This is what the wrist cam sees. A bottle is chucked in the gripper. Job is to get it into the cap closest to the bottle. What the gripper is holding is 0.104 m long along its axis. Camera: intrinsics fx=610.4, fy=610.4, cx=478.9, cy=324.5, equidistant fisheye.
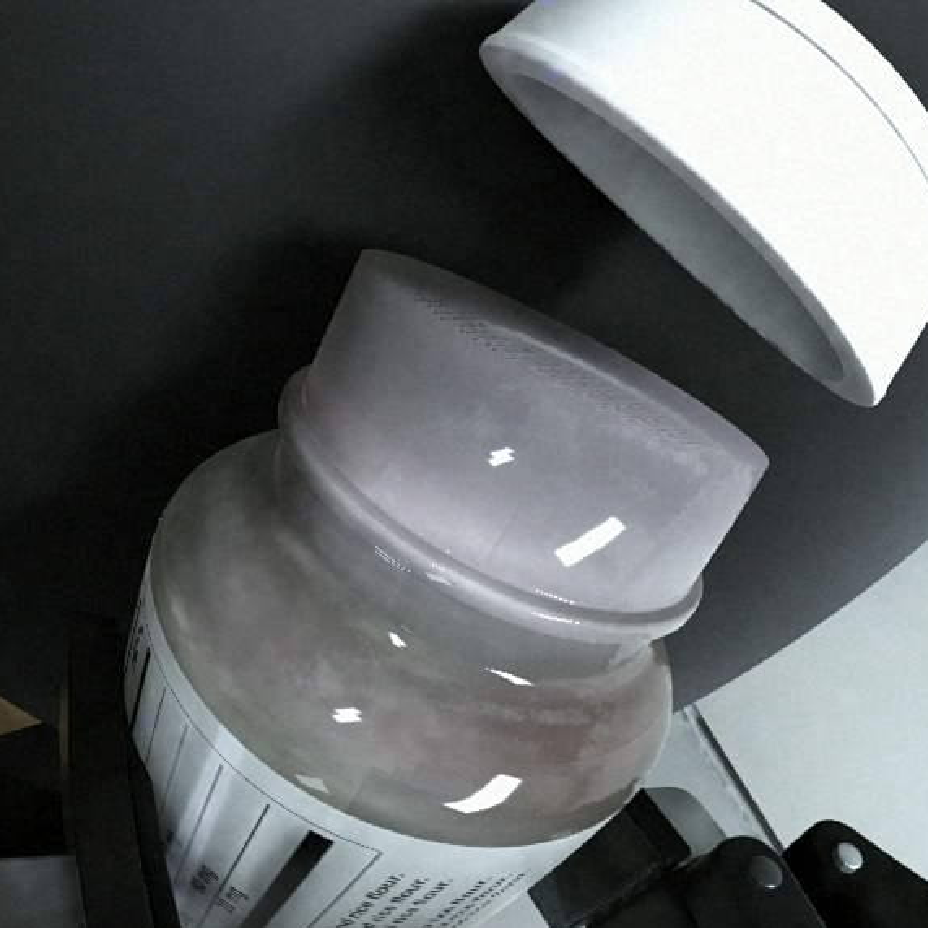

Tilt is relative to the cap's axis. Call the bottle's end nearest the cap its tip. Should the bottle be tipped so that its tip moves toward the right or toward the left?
Its tip should move toward the right.
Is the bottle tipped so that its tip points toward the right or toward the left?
Its tip points toward the left.
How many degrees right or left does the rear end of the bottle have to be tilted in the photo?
15° left.
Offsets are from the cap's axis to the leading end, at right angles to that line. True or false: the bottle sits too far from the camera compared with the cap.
False
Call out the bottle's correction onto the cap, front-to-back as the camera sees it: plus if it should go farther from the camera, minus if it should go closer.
+2 mm
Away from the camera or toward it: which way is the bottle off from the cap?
toward
